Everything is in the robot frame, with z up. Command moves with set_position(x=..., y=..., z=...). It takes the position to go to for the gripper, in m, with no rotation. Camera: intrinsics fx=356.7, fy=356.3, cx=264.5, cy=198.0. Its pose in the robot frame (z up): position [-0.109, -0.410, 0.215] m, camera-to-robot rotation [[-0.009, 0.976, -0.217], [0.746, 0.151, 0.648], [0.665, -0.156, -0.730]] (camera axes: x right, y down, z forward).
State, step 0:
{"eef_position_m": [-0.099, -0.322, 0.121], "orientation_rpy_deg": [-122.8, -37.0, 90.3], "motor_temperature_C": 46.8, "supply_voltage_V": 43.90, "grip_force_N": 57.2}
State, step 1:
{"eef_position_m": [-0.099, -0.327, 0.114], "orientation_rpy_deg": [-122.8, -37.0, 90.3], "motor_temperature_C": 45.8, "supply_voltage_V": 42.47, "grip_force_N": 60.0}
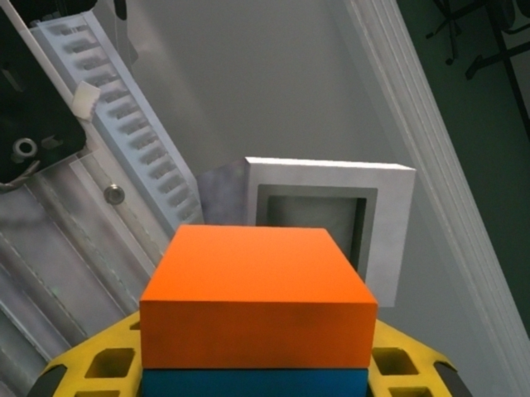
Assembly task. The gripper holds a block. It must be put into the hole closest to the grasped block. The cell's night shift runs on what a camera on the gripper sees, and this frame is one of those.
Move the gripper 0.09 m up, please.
set_position(x=-0.099, y=-0.327, z=0.204)
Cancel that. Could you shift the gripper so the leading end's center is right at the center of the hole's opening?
set_position(x=-0.123, y=-0.264, z=0.093)
